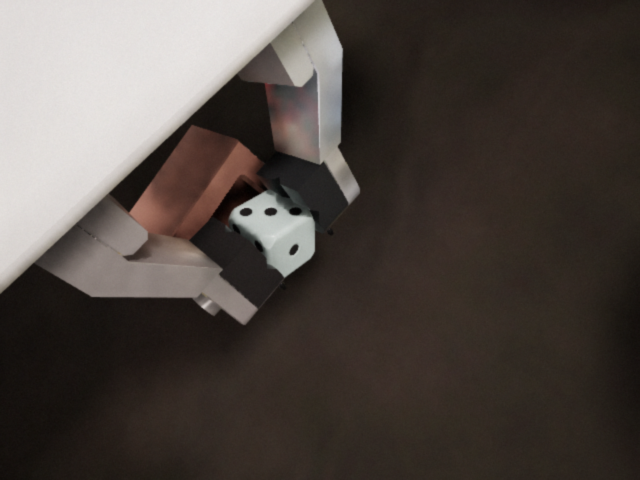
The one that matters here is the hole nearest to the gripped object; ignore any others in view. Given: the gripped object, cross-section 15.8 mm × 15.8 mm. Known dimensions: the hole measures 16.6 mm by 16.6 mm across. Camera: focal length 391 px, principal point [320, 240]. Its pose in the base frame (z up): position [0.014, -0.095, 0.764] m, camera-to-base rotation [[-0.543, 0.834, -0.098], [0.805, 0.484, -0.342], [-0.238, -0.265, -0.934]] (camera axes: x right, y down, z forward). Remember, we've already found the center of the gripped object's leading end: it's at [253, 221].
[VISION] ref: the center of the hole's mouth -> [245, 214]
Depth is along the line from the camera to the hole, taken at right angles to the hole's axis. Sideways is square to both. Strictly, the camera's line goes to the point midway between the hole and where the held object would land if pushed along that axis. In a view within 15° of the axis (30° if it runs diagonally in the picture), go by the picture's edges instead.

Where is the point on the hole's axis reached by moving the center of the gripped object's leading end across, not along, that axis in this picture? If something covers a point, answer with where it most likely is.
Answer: [255, 219]
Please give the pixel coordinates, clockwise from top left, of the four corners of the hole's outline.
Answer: [241, 172], [281, 204], [248, 252], [205, 225]
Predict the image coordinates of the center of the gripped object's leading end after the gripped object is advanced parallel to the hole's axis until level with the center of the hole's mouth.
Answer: [243, 215]
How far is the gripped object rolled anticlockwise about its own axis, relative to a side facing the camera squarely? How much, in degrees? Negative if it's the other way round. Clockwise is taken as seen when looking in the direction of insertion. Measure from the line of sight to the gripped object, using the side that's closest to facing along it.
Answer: -34
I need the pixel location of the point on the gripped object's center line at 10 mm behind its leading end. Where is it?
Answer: [278, 239]
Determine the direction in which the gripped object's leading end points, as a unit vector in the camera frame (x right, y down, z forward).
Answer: [-0.72, -0.47, 0.50]
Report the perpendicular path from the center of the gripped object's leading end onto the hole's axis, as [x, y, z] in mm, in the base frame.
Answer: [-0.6, 0.1, -0.2]
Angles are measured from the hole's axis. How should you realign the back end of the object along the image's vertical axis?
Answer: Tilt it up
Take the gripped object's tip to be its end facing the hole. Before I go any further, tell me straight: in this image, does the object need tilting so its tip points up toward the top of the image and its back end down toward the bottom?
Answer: No
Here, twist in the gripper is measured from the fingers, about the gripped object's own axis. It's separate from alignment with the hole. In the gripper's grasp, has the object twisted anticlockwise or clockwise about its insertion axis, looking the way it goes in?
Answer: Clockwise
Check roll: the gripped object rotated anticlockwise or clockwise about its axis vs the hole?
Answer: Clockwise
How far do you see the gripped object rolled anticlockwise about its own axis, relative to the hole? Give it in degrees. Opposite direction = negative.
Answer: -33
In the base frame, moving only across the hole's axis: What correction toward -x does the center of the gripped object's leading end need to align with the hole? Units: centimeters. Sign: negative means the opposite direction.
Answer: 0.06
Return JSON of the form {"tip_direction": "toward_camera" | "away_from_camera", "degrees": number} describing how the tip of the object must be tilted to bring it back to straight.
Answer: {"tip_direction": "away_from_camera", "degrees": 14}
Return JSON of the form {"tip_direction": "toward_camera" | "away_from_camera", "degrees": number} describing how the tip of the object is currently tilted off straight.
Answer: {"tip_direction": "toward_camera", "degrees": 14}
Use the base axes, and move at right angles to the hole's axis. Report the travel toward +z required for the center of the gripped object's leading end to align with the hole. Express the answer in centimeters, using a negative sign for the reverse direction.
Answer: -0.02
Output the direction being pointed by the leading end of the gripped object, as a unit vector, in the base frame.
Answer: [-0.05, -0.98, -0.17]
